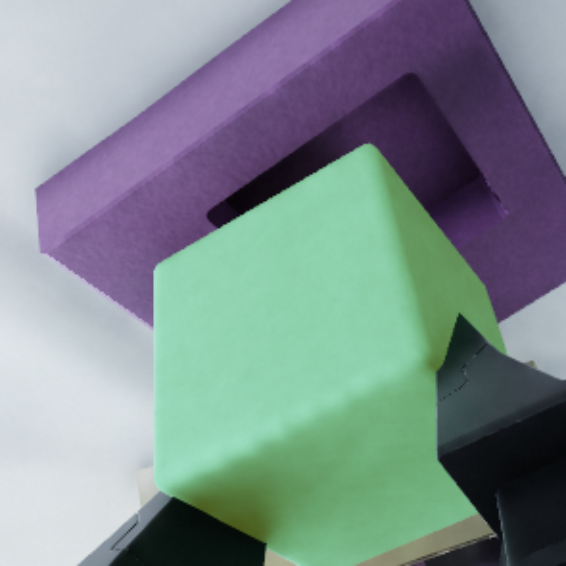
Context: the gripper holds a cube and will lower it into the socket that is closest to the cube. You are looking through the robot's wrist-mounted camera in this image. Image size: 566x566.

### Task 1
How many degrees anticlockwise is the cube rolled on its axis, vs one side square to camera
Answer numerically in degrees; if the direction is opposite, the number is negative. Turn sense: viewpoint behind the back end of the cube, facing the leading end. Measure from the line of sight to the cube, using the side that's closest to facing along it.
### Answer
+25.6

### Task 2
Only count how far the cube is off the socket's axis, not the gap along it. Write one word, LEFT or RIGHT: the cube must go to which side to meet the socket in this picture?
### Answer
RIGHT
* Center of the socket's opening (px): (367, 215)
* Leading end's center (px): (327, 274)
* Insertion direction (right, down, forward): [-0.29, -0.70, 0.65]
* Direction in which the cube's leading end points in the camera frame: [-0.16, -0.74, 0.66]
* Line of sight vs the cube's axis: 46.7°
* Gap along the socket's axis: 17.5 mm
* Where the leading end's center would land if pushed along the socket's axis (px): (309, 228)
